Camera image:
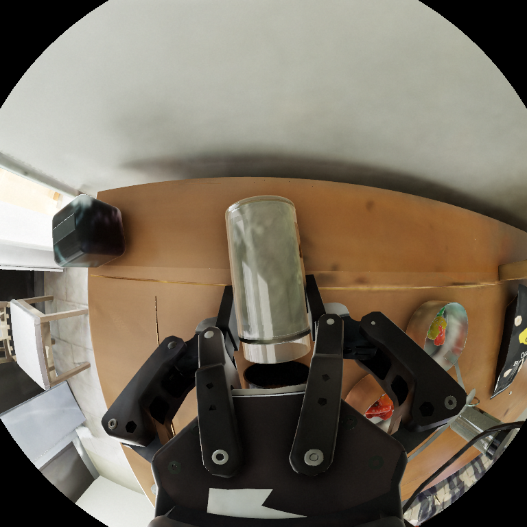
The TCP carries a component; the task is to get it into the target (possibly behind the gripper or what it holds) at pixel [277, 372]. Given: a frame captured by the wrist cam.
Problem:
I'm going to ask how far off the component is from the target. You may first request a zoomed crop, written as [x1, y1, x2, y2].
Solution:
[150, 160, 450, 460]
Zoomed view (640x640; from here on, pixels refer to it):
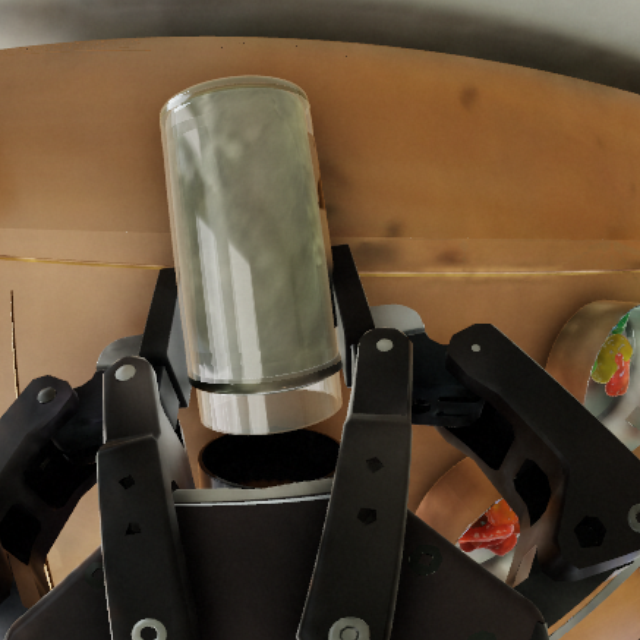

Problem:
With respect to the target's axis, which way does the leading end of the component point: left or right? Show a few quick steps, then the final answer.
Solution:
Leading end at (271, 409)
50 mm back along its center line: (249, 233)
If it were straight, that would be at (267, 231)
The difference has a component of 18.0 px left
At about 3.66 px/mm, that's 18.0 / 3.66 = 4.9 mm
Its back end leans asin(4.9 / 50) = 6° that way, so its leading end points right
So: Right

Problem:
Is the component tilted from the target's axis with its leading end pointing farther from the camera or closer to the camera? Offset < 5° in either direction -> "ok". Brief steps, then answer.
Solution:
If it were straight, the component would be seen about 69° from end-on
It's seen about 72° from end-on
Its back end leans 72 - 69 = 3° farther from the camera, so its leading end points closer to the camera
So: ok

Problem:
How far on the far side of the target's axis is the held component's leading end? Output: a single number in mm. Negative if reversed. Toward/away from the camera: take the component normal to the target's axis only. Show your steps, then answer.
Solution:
Leading end at (271, 409), target at (272, 453)
Gap along the axis ≈ 16.3 mm
Pushed straight in, it lands at (271, 459)
Its miss has a component of 5.7 px closer to the camera
Scale that way ≈ 1.47 px/mm
Offset = 5.7 / 1.47 = 3.9 mm
So: -3.9
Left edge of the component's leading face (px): (201, 415)
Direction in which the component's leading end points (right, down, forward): [0.12, 0.99, -0.11]
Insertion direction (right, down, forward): [0.03, 1.00, -0.06]
